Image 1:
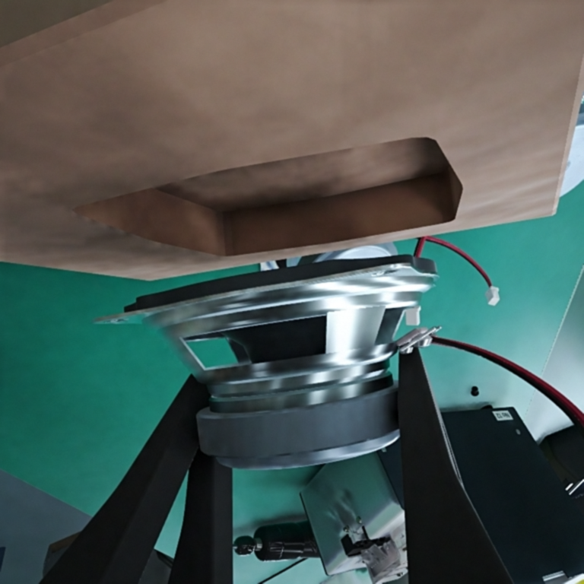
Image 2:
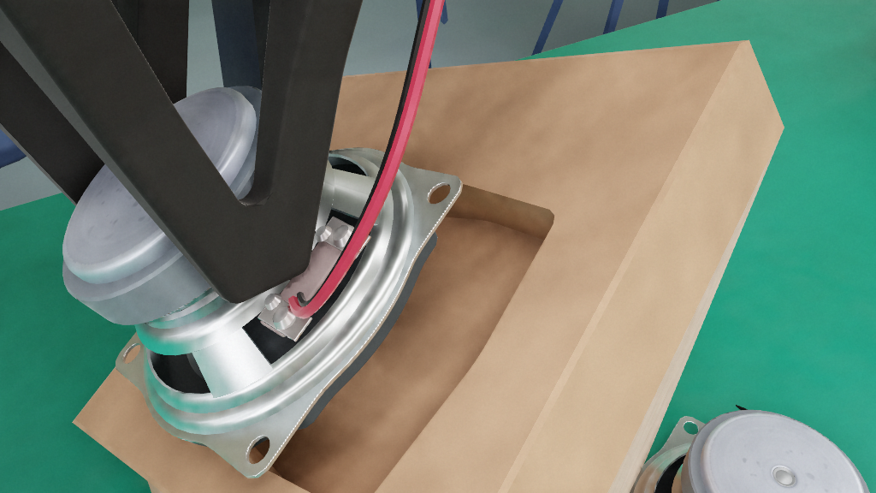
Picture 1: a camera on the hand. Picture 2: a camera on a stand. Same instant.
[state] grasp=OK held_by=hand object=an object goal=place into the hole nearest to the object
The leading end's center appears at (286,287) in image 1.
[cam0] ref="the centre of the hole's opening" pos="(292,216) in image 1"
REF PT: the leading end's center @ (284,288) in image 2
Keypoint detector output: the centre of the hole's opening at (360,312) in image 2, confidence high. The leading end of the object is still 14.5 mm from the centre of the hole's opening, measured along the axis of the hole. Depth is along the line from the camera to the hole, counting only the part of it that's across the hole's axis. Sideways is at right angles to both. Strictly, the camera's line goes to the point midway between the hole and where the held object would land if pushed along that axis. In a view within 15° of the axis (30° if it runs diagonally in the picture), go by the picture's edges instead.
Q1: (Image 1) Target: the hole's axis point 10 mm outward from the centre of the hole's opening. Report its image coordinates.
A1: (297,262)

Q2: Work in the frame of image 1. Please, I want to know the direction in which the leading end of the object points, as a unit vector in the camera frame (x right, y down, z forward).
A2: [-0.14, -0.99, 0.10]

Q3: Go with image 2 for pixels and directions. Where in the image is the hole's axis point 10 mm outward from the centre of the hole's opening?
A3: (330,283)

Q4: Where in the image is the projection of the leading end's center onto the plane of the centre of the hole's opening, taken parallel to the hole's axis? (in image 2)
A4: (329,329)

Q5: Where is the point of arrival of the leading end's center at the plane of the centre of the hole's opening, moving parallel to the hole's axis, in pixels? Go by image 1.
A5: (280,225)

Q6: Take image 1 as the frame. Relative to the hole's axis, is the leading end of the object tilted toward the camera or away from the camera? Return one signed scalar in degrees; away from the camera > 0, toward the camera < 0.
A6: -0.7

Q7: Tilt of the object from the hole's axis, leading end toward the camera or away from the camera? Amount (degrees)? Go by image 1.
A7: toward, 0.7°

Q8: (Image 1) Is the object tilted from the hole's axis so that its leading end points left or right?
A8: left

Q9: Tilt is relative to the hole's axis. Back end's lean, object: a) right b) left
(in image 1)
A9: a

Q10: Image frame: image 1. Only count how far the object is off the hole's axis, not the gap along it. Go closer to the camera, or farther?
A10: Closer.
